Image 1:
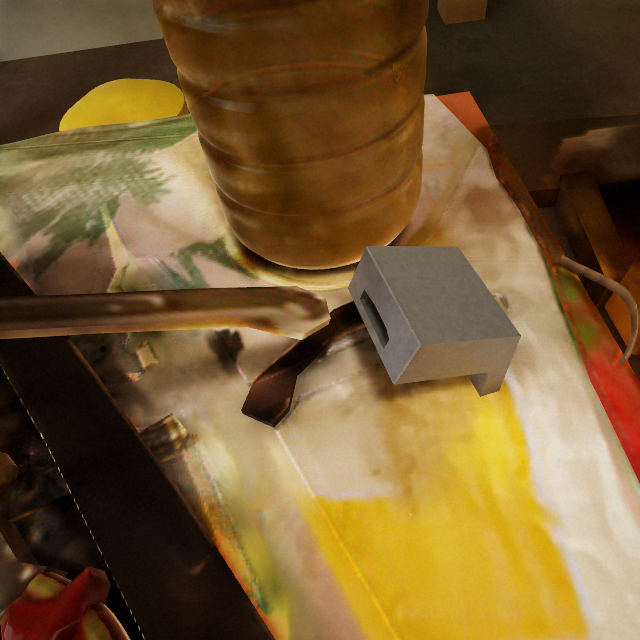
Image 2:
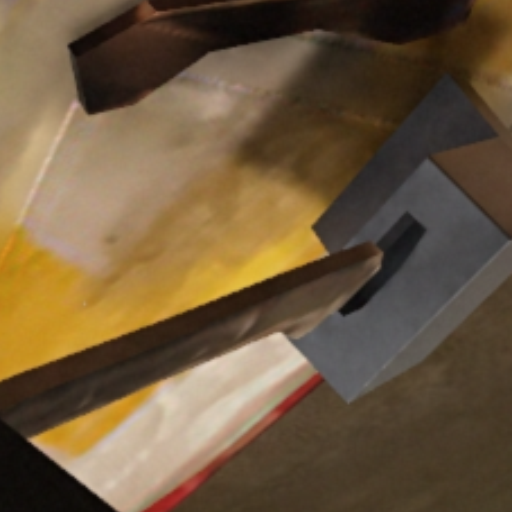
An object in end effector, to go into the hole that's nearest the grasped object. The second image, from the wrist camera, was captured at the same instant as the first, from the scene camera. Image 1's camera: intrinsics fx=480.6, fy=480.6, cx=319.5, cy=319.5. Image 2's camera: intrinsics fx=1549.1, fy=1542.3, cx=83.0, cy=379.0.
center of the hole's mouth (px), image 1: (374, 317)
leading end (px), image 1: (328, 309)
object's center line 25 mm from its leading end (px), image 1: (240, 314)
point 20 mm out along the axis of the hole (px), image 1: (310, 321)
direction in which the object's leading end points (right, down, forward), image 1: [0.91, -0.06, 0.41]
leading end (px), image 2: (358, 279)
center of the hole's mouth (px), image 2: (377, 267)
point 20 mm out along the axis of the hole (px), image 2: (324, 288)
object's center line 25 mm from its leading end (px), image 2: (284, 311)
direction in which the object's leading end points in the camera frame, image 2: [0.53, -0.22, 0.82]
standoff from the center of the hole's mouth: 14 mm
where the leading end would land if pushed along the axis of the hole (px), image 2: (395, 264)
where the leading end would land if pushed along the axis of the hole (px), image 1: (373, 307)
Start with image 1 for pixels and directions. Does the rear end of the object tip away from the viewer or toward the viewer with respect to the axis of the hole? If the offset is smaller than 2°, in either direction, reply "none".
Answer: none
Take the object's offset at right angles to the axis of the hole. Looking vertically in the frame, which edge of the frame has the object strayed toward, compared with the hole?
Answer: The top edge
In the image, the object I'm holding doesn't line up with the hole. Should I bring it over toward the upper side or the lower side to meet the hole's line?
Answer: lower
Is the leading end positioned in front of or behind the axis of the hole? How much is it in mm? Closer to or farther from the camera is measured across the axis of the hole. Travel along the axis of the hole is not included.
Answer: 0 mm
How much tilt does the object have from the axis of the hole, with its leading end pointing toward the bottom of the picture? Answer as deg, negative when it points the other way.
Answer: 0
